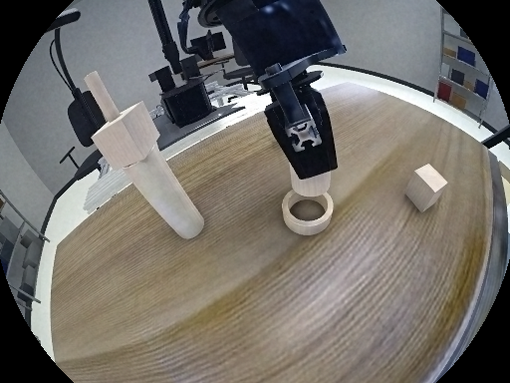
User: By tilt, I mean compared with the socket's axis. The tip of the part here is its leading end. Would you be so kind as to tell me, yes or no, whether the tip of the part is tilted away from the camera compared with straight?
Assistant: No
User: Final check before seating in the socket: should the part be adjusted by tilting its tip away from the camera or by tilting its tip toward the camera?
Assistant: It should be adjusted by tilting its tip 7° away from the camera.
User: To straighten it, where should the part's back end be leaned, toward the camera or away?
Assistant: It should be leaned toward the camera.
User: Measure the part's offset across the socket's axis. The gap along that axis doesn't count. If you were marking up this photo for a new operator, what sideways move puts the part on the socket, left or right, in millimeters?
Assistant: Left, 1.9 mm
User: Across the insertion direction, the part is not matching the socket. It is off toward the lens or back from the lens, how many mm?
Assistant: Back from the lens, 6.1 mm.
